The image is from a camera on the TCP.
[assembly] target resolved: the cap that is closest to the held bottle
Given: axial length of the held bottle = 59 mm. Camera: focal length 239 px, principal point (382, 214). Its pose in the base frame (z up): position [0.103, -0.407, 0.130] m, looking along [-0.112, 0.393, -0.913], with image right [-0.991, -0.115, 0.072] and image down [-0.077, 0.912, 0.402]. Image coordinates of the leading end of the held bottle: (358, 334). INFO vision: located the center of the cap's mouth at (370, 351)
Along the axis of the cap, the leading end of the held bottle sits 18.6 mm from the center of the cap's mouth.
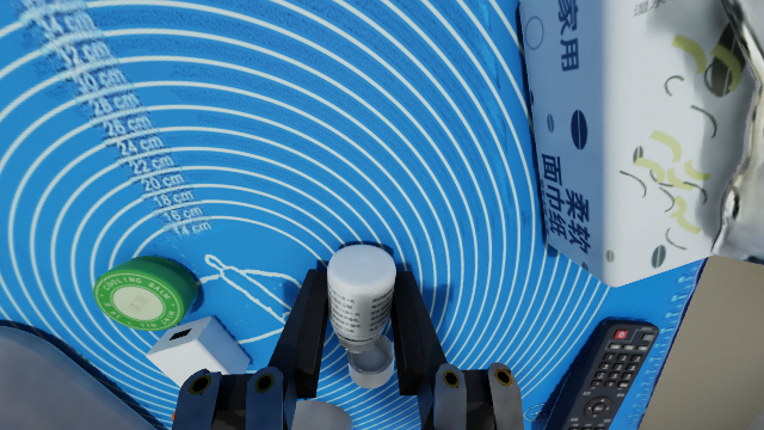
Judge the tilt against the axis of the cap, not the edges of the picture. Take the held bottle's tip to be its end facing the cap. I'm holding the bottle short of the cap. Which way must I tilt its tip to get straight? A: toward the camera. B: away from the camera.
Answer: A

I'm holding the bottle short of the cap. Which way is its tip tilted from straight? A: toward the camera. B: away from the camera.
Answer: B

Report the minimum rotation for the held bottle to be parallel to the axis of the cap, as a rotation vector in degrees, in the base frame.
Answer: [4, 1, 6]

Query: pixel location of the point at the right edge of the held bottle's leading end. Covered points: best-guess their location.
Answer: (377, 333)

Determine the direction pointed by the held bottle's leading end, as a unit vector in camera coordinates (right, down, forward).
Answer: [-0.09, 0.88, 0.46]

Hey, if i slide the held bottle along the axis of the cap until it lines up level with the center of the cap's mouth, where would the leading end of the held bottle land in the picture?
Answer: (359, 354)

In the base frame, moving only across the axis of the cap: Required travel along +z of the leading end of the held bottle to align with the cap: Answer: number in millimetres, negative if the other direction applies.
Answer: -1.8

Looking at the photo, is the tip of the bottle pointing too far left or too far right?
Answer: It's pointing too far left.

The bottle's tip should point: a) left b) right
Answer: b

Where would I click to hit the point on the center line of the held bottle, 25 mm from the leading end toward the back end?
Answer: (359, 307)

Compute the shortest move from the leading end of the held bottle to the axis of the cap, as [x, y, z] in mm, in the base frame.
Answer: [-7.3, -1.0, -1.8]

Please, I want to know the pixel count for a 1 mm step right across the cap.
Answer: 1.5

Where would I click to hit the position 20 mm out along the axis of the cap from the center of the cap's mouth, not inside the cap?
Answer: (369, 329)

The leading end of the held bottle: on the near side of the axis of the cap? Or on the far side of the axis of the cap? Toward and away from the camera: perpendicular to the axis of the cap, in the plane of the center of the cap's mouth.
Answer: near side

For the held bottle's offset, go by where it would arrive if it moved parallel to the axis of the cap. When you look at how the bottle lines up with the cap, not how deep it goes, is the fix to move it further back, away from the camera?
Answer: Yes
